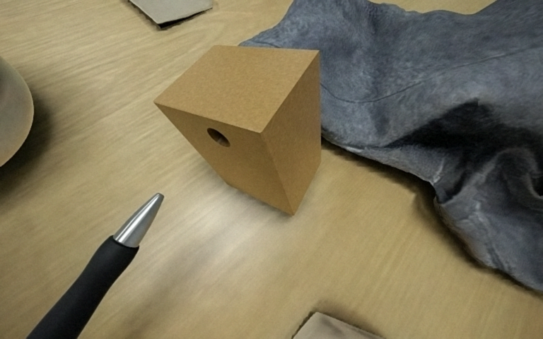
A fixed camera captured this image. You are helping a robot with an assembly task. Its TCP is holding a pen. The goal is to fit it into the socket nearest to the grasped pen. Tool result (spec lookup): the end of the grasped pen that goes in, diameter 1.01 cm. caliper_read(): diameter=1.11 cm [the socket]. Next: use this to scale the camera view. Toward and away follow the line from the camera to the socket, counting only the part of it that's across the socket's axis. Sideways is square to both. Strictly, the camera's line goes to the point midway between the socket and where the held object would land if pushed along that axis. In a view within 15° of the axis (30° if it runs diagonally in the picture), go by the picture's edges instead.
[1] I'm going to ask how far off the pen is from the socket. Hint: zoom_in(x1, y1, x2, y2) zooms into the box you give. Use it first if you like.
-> zoom_in(20, 80, 270, 330)
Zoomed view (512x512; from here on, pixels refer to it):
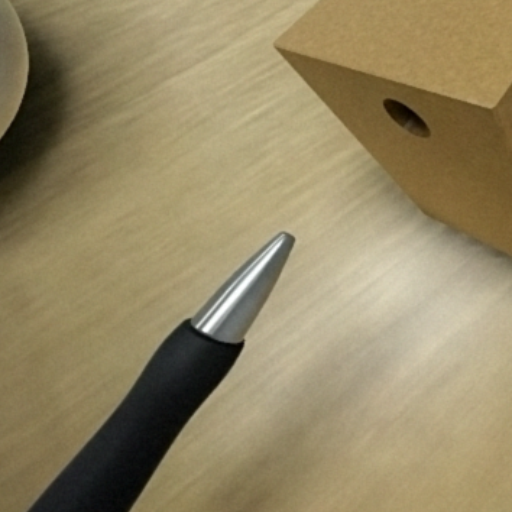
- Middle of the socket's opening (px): [406, 119]
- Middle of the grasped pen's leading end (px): [289, 234]
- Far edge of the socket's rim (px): [400, 126]
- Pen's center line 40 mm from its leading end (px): [101, 483]
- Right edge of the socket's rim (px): [429, 137]
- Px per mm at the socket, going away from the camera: 1.8

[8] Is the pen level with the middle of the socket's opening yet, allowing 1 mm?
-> No
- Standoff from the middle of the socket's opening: 29.3 mm
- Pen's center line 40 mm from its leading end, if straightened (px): [75, 489]
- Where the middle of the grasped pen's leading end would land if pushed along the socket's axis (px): [393, 109]

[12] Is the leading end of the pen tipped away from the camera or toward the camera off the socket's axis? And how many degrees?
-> Toward, 3°

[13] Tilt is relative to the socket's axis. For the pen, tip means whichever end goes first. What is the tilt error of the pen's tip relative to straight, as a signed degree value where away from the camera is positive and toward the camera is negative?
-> -3°

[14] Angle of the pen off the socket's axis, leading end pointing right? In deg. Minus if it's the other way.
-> -3
